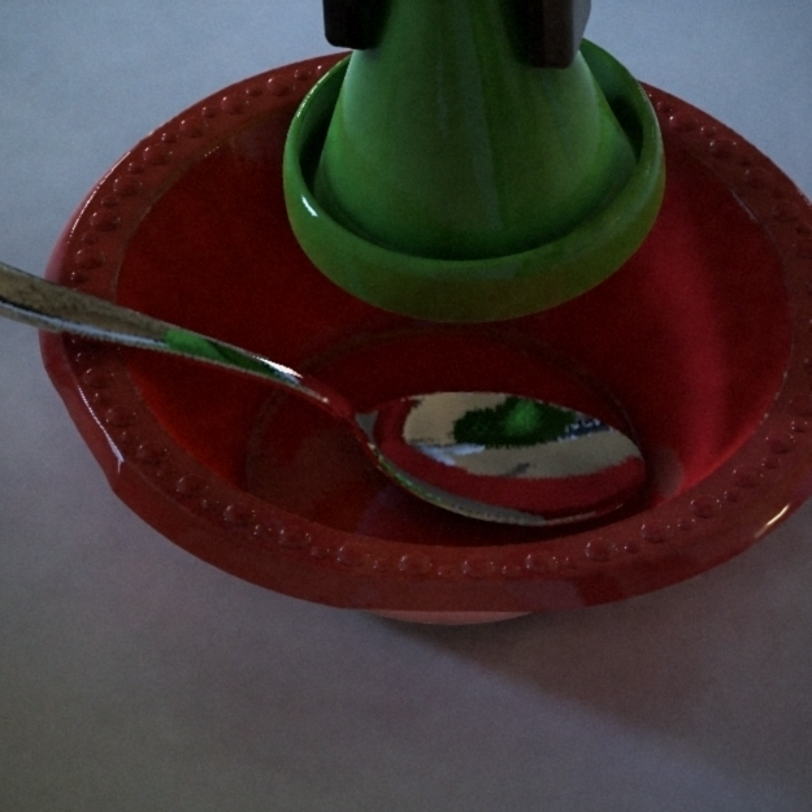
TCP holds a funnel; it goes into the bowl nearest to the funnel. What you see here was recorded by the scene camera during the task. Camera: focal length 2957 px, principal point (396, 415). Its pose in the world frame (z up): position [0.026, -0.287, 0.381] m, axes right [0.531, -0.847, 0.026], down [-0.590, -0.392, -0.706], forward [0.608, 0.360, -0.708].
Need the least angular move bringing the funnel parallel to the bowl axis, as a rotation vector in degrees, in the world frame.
[3, 8, 0]
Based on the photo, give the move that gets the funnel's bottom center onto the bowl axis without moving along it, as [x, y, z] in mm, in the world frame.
[-20.5, -8.3, 0.0]
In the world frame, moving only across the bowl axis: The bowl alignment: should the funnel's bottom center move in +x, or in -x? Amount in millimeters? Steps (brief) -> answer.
Move right ≈ -2.7 mm, along [0.48, -0.87, 0.00]
Move away from the camera ≈ -22.0 mm, along [0.87, 0.48, 0.00]
x: -2.7 × 0.48 + -22.0 × 0.87 = -20.4 mm
So: -x, 20.4 mm
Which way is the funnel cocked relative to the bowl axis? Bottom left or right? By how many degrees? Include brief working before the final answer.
Bottom at (475, 186)
30 mm back along its center line: (462, 68)
If it were straight, that would be at (482, 58)
The difference has a component of 19.3 px left
At about 5.63 px/mm, that's 19.3 / 5.63 = 3.4 mm
Its top leans asin(3.4 / 30) = 7° that way, so its bottom points right
So: Right, 7°
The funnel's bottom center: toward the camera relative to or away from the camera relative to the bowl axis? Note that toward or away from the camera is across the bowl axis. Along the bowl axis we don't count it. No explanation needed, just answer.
Away
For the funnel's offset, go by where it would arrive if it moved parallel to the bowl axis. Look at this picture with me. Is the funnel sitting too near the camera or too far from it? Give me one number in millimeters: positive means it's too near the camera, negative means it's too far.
-22.0 mm
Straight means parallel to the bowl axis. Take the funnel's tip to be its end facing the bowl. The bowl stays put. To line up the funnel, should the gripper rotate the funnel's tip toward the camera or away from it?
Rotate the tip 5° toward the camera.
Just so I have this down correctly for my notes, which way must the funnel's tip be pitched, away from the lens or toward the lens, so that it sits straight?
Toward
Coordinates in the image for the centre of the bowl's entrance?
(454, 290)
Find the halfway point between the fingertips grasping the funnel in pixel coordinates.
(456, 39)
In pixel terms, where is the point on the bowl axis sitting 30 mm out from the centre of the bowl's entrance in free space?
(461, 163)
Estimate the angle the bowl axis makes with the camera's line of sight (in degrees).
47°
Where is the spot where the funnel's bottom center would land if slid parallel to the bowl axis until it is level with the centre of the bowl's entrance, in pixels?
(473, 211)
